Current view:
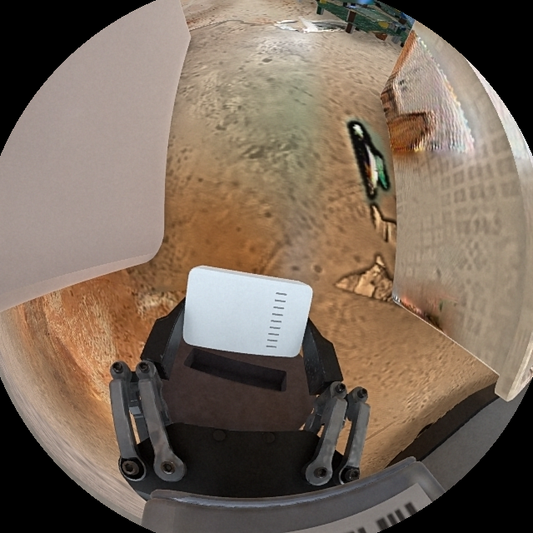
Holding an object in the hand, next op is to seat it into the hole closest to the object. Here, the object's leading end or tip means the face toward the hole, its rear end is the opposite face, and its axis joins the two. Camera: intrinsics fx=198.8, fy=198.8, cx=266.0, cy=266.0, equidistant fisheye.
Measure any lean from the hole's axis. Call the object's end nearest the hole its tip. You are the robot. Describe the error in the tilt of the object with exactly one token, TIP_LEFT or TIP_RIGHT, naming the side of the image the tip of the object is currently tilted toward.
TIP_RIGHT

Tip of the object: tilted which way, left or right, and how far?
2° to the right

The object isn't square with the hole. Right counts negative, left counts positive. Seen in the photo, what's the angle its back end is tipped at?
2°

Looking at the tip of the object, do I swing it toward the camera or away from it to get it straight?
Away

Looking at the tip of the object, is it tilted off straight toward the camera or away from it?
Toward

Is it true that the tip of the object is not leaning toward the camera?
No

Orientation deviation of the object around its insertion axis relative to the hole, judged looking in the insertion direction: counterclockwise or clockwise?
counterclockwise
